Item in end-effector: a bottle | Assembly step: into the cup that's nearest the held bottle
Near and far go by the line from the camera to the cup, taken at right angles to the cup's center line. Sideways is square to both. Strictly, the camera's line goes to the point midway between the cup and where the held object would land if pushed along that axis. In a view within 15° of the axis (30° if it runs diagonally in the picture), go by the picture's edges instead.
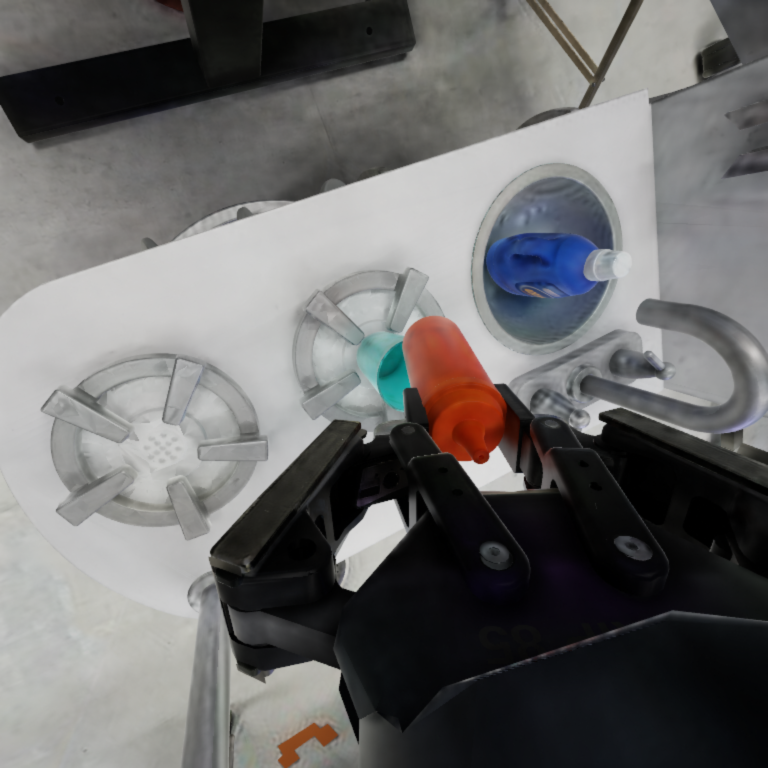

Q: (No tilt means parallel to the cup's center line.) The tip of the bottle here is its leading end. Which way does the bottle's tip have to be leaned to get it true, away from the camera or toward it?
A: Toward
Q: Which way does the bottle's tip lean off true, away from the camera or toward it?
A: Away
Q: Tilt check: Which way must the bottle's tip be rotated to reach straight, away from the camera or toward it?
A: The tip must be rotated 11° toward the camera.
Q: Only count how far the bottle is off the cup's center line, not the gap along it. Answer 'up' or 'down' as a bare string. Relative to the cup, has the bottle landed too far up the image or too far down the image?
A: up
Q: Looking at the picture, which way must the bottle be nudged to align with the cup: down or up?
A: Down
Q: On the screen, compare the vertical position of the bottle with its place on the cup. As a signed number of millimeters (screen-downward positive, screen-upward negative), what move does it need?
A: +22.6 mm
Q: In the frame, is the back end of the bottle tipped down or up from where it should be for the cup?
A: down
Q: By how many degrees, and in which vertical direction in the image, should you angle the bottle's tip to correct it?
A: 15° down
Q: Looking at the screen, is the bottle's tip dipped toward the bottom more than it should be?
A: No
